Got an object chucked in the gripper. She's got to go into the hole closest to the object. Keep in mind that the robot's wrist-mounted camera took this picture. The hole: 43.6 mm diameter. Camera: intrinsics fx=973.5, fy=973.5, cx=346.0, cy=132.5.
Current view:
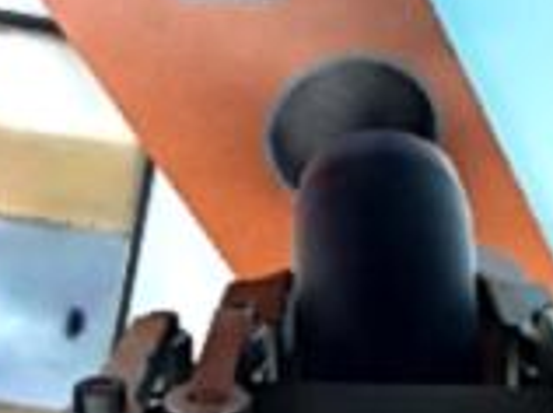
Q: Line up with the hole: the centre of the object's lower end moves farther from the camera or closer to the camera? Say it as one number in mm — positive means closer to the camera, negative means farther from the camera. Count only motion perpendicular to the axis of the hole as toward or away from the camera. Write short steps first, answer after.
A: Leading end at (379, 188), hole at (354, 136)
Gap along the axis ≈ 11.3 mm
Pushed straight in, it lands at (373, 167)
Its miss has a component of 34.5 px farther from the camera
Scale that way ≈ 3.3 px/mm
Offset = 34.5 / 3.3 = 10.5 mm
Answer: +10.5

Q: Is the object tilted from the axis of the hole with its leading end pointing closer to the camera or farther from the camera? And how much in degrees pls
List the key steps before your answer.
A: If it were straight, the object would be seen about 32° from end-on
It's seen about 41° from end-on
Its back end leans 41 - 32 = 9° farther from the camera, so its leading end points closer to the camera
Answer: 9° closer

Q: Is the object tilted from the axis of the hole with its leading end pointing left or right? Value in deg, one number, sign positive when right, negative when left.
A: +9

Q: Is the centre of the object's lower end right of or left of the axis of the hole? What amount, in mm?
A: 2.7 mm right
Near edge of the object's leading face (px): (360, 128)
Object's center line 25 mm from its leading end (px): (382, 258)
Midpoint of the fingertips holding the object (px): (381, 280)
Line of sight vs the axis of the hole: 28°
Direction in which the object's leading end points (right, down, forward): [0.00, -0.61, 0.79]
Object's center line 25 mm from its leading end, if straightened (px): (395, 242)
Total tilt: 13°
